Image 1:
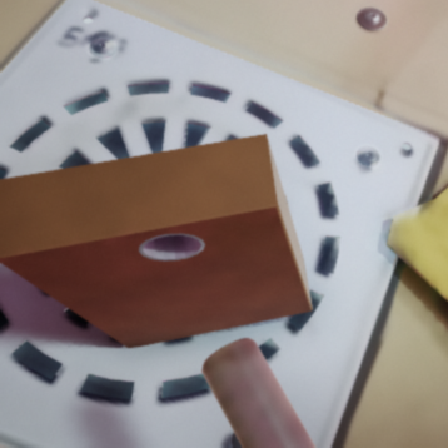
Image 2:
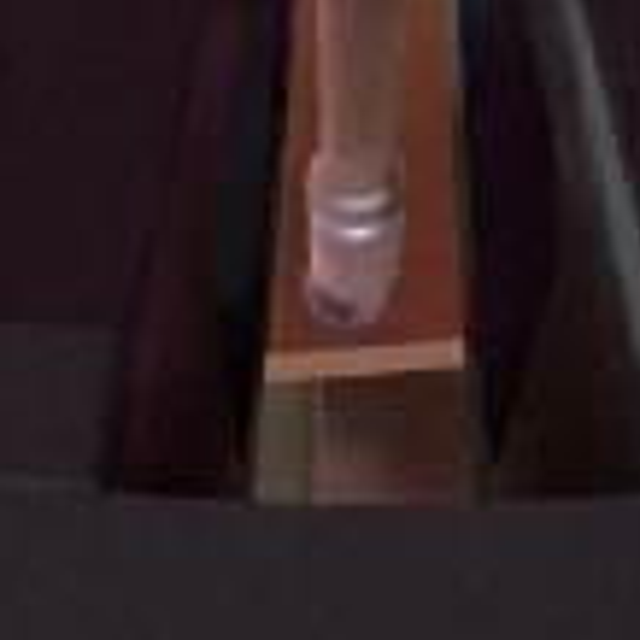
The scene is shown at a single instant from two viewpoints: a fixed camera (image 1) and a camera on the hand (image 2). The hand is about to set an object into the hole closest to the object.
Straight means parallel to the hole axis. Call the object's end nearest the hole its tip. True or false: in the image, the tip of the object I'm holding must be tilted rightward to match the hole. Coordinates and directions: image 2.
False

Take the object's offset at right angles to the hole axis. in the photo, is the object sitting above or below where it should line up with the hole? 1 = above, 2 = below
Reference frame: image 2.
2

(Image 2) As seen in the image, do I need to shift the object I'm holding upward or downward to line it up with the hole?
upward

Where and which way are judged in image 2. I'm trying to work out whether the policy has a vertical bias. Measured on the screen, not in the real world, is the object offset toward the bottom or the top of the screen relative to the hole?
Bottom

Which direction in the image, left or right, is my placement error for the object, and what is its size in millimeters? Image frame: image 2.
Left, 9 mm

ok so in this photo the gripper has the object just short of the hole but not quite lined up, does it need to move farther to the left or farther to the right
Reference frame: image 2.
farther to the right

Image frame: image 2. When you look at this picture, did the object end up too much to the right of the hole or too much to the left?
left
